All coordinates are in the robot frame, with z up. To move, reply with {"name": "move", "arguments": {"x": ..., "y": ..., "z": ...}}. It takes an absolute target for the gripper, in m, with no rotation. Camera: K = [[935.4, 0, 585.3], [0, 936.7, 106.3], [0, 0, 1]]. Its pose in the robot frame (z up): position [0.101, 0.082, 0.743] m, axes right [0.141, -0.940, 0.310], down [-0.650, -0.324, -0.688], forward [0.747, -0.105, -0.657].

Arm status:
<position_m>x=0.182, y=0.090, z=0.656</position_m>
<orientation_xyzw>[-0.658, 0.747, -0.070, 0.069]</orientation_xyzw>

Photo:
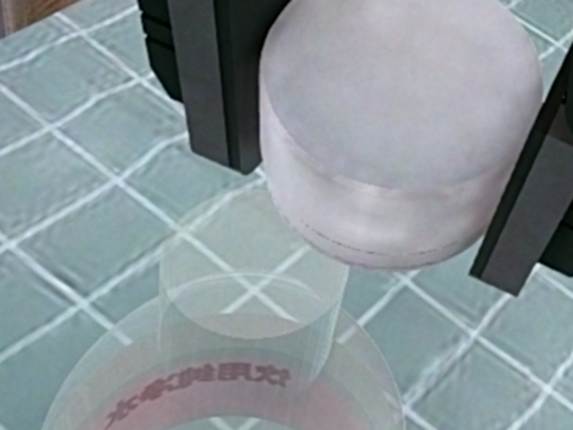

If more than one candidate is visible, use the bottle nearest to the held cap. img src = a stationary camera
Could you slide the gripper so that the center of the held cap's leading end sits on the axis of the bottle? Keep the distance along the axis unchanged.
{"name": "move", "arguments": {"x": 0.182, "y": 0.105, "z": 0.656}}
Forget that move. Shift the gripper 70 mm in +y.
{"name": "move", "arguments": {"x": 0.182, "y": 0.160, "z": 0.656}}
